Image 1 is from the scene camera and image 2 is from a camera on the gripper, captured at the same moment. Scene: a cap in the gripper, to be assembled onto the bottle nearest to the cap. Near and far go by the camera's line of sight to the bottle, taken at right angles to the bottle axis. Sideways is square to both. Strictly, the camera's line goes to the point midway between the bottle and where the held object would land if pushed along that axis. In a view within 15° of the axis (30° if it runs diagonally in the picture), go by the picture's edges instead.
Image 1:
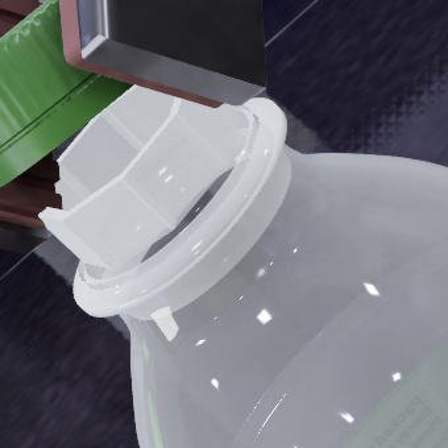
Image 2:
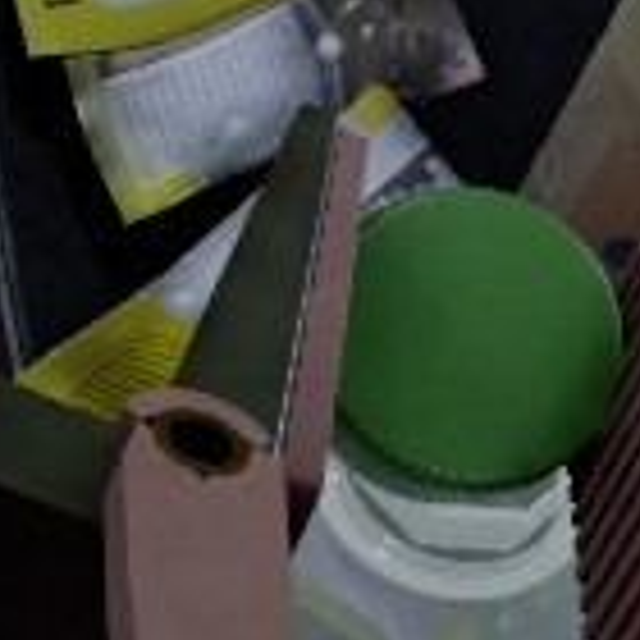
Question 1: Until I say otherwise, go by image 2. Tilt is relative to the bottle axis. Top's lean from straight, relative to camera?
13° toward the camera.

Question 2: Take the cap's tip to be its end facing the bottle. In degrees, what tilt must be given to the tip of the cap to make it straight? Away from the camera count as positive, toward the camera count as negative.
-13°

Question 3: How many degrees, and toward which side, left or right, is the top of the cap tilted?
8 degrees, right

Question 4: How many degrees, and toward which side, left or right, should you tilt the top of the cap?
8 degrees, left

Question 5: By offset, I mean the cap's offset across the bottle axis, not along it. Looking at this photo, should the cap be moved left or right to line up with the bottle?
It should be moved right.

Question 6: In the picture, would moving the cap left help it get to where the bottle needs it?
No
